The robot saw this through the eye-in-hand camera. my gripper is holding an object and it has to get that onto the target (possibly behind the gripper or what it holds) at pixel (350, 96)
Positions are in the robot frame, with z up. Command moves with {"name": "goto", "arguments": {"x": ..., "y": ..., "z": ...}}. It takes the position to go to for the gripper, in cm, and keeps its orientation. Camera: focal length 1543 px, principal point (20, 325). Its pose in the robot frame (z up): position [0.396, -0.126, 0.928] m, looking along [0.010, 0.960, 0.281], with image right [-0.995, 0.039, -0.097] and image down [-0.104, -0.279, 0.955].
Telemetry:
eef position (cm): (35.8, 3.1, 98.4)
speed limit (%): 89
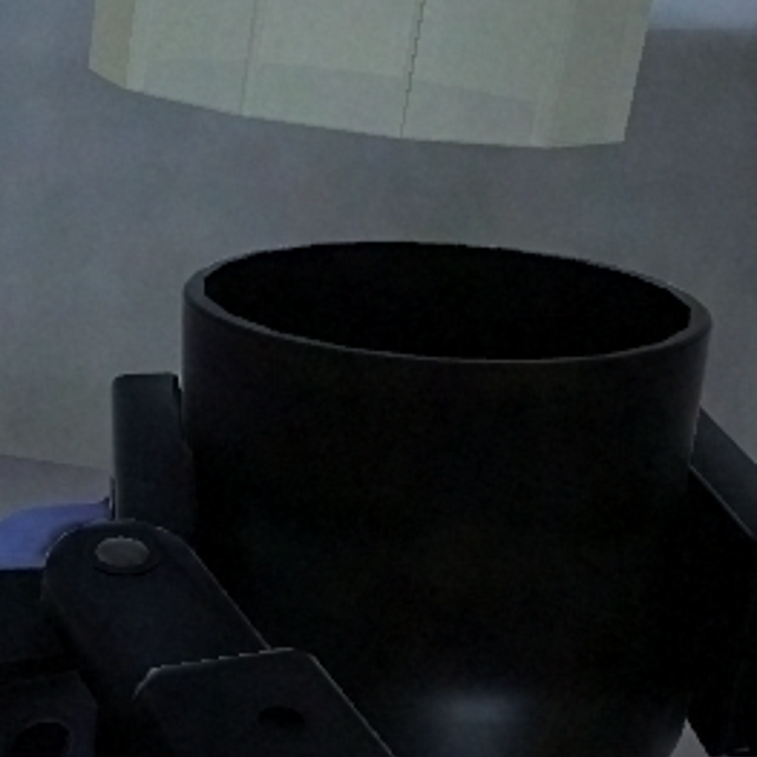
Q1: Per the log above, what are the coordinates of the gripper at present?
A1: (35.8, 3.1, 98.4)
